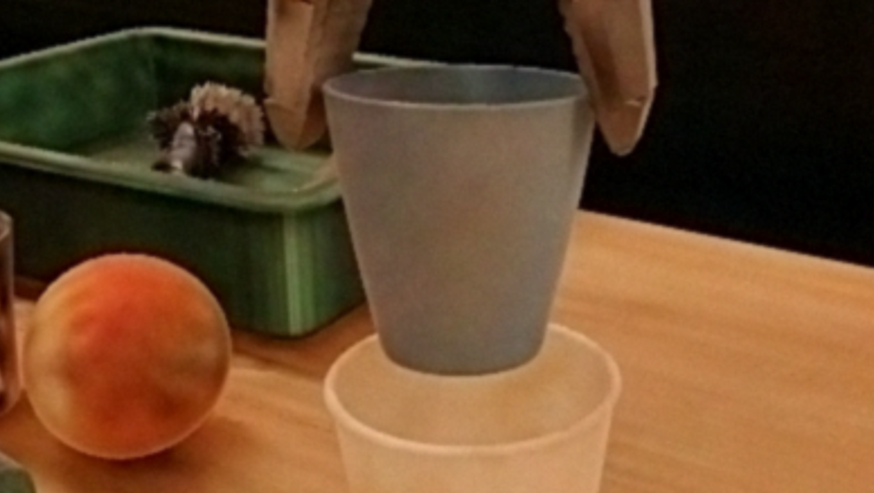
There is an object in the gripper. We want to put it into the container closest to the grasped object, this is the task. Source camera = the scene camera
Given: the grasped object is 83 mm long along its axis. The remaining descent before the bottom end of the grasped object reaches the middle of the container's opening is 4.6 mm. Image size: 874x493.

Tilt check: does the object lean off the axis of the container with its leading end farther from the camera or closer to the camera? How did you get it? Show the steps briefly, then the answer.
Leading end at [461, 350]
50 mm back along its center line: [462, 191]
If it were straight, that would be at [459, 196]
The difference has a component of 5.4 px farther from the camera
At about 1.1 px/mm, that's 5.4 / 1.1 = 4.9 mm
Its tail end leans asin(4.9 / 50) = 6° that way, so its leading end points closer to the camera
Answer: closer
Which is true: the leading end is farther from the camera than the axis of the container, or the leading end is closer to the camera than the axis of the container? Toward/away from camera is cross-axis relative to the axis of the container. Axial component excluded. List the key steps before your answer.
Leading end at [461, 350], container at [473, 374]
Gap along the axis ≈ 4.6 mm
Pushed straight in, it lands at [462, 364]
Its miss has a component of 10.8 px farther from the camera
Scale that way ≈ 1.49 px/mm
Offset = 10.8 / 1.49 = 7.2 mm
Answer: farther
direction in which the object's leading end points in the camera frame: [-0.01, 0.98, 0.21]
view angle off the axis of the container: 63°
